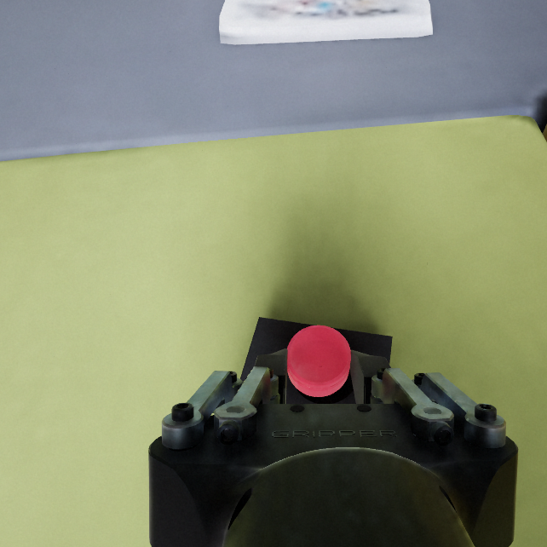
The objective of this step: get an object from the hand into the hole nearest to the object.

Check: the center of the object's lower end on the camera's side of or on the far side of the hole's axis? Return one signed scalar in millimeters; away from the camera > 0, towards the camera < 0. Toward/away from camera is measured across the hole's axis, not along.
0.9
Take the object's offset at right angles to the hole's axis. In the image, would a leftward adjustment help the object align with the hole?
No
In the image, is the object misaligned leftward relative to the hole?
Yes
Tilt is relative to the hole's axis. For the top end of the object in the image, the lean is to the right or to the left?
right
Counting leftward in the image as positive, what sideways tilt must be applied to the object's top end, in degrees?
3.8°
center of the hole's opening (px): [325, 370]
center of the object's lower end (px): [318, 368]
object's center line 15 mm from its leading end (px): [318, 356]
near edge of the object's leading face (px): [321, 397]
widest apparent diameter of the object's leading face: 60 px
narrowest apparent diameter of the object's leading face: 56 px
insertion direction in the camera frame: [0.05, 0.61, 0.79]
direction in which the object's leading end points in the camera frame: [-0.02, 0.60, 0.80]
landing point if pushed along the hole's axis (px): [318, 370]
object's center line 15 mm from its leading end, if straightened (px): [316, 356]
